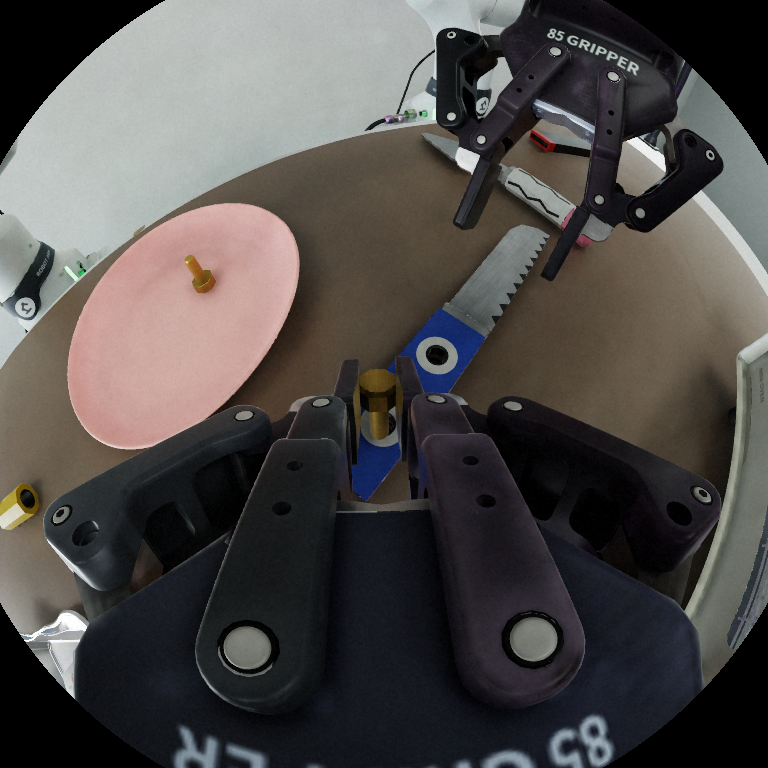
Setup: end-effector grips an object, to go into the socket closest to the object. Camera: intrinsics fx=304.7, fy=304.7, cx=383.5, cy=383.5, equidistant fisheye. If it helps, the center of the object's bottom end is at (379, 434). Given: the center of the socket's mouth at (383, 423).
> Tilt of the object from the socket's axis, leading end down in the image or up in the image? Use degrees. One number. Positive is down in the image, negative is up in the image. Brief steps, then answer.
Leading end at (379, 434)
30 mm back along its center line: (377, 381)
If it were straight, that would be at (379, 416)
The difference has a component of 37.8 px up in the image
At about 2.66 px/mm, that's 37.8 / 2.66 = 14.2 mm
Its rear end leans asin(14.2 / 30) = 28° that way, so its leading end points down in the image
=> +28
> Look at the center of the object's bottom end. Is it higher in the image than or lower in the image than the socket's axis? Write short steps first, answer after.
Leading end at (379, 434), socket at (383, 423)
Gap along the axis ≈ 2.6 mm
Pushed straight in, it lands at (379, 435)
Its miss has a component of 12.1 px down in the image
Scale that way ≈ 2.17 px/mm
Offset = 12.1 / 2.17 = 5.6 mm
=> lower
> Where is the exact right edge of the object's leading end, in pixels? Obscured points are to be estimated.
(388, 434)
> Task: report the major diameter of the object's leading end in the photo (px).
17
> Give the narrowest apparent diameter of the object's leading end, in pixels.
13
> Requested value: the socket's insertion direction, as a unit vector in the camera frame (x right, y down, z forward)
[-0.01, 0.37, 0.93]
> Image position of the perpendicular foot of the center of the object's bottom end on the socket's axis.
(383, 422)
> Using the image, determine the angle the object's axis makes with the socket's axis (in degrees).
28
